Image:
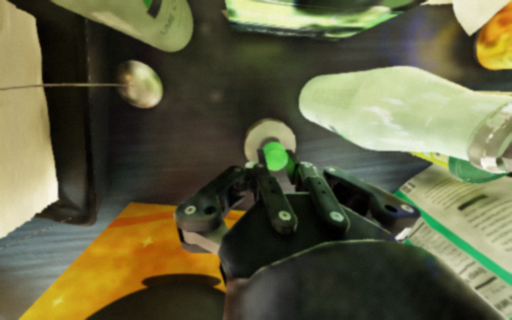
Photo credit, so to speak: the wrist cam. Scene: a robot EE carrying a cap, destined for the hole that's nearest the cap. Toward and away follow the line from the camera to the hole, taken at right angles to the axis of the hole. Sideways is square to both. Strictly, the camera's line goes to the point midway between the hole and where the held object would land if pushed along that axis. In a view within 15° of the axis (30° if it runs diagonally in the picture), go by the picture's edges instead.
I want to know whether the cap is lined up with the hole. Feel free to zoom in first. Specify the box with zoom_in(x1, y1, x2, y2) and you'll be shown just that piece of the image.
zoom_in(200, 110, 300, 210)
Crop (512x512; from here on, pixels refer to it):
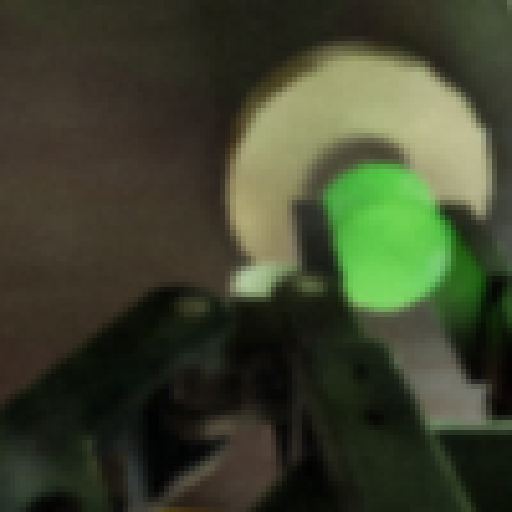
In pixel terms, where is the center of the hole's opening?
x=360, y=192
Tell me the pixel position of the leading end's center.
x=373, y=217
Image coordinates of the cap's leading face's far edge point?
x=396, y=263
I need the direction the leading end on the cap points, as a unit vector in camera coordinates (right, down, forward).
[-0.08, -0.47, 0.88]
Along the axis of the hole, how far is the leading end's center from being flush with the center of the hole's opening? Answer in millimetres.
Hard to tell from this far: roughly 0 to 14 mm. A closer look would settle it.
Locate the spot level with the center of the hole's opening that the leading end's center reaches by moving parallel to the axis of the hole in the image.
x=364, y=197
